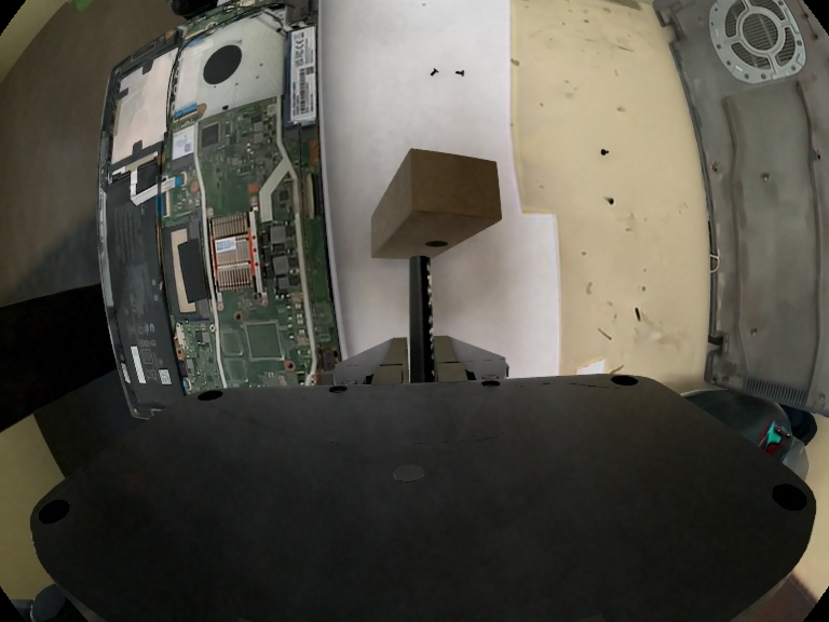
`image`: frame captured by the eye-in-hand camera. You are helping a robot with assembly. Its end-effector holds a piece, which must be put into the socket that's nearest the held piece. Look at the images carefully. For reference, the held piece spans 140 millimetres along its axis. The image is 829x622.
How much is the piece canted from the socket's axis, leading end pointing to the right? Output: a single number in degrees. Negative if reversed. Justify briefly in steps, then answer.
Leading end at (419, 258)
30 mm back along its center line: (422, 328)
If it were straight, that would be at (421, 328)
The difference has a component of 0.6 px to the right
At about 2.38 px/mm, that's 0.6 / 2.38 = 0.3 mm
Its rear end leans asin(0.3 / 30) = 1° that way, so its leading end points to the left
So: -1
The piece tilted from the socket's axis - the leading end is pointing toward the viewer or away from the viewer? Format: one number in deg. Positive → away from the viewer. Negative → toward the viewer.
5
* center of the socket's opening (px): (436, 244)
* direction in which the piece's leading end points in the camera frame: [-0.03, -0.99, 0.13]
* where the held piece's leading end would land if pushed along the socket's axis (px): (419, 243)
